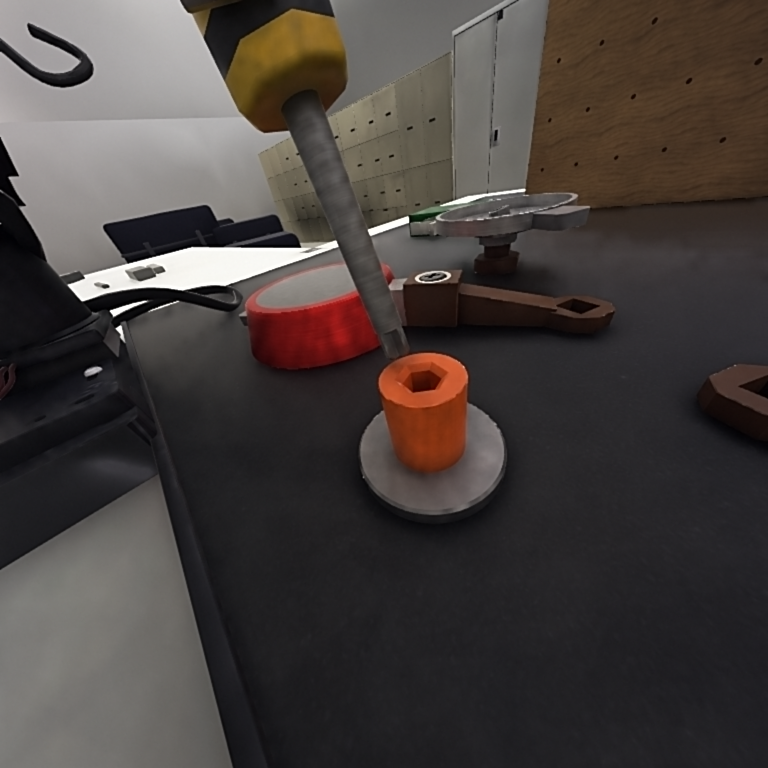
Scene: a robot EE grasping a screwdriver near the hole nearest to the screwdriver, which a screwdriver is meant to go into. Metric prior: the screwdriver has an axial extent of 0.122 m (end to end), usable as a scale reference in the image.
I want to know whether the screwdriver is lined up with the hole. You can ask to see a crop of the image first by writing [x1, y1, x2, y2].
[330, 260, 470, 400]
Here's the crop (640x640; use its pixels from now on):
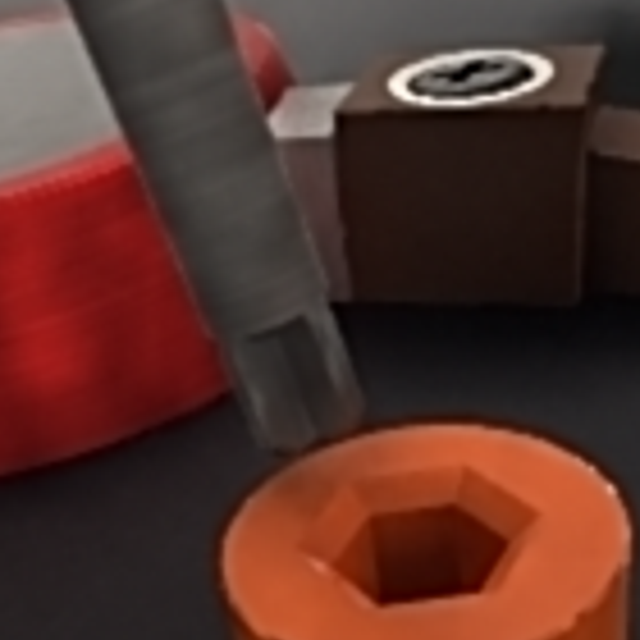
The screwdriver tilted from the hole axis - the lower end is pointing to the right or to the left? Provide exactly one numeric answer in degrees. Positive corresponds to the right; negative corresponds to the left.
+12
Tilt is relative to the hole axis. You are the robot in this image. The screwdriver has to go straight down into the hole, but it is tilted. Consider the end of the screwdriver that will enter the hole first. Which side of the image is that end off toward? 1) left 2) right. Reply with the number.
2
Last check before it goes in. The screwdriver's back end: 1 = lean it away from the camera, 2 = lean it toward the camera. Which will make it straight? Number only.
2
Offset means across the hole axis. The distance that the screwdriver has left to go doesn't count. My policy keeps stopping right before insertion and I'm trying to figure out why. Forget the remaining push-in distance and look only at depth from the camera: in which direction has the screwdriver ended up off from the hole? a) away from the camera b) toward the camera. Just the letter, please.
a
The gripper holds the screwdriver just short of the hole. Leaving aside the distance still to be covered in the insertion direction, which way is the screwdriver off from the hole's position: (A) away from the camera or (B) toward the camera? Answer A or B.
A
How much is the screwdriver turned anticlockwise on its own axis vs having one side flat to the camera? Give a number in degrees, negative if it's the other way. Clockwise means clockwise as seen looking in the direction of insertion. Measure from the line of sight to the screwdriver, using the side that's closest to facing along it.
-2
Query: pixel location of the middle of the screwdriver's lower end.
[315, 431]
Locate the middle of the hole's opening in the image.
[417, 531]
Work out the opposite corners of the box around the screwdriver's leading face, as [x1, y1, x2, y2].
[263, 393, 371, 471]
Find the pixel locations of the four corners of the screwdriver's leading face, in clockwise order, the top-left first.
[263, 429], [356, 393], [371, 432], [271, 471]
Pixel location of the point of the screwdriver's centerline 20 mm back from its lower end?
[211, 169]
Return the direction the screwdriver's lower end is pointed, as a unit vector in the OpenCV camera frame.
[0.36, 0.80, 0.47]
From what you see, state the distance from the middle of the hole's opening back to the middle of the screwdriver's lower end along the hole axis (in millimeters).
4.2 mm
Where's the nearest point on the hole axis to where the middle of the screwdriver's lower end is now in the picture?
[412, 482]
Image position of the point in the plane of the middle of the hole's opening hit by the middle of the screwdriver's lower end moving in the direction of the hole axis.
[323, 478]
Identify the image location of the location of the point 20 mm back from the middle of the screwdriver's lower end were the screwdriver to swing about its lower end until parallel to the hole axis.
[272, 162]
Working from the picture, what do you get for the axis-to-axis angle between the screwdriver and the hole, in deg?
13°
